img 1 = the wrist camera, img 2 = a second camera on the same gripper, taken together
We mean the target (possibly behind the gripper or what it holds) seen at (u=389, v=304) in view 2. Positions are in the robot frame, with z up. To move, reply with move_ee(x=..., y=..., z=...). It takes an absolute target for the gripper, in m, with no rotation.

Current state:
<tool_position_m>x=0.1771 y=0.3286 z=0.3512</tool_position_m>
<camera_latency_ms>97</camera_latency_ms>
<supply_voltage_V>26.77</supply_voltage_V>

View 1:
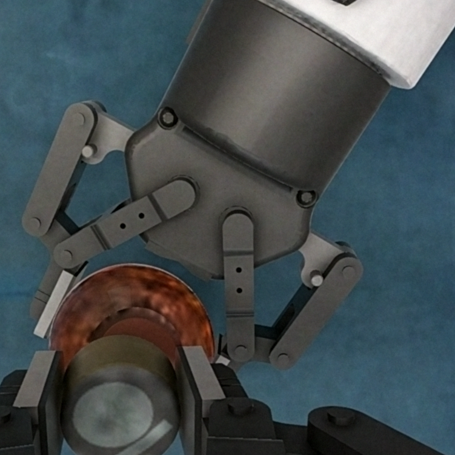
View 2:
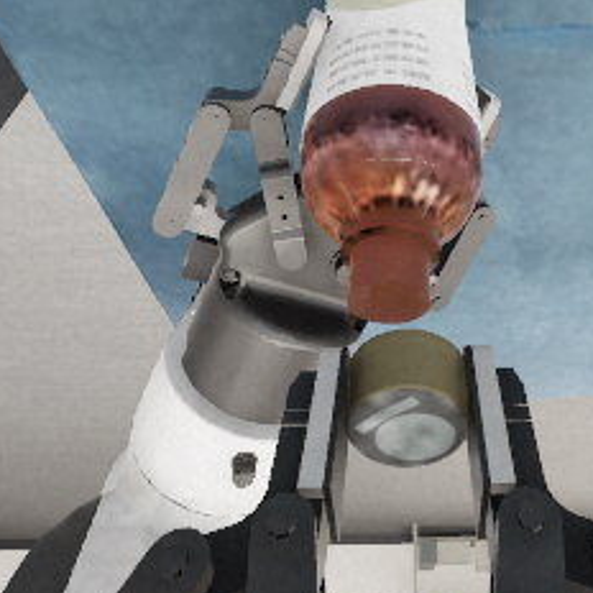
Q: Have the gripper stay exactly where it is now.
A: move_ee(x=0.1771, y=0.3286, z=0.3512)
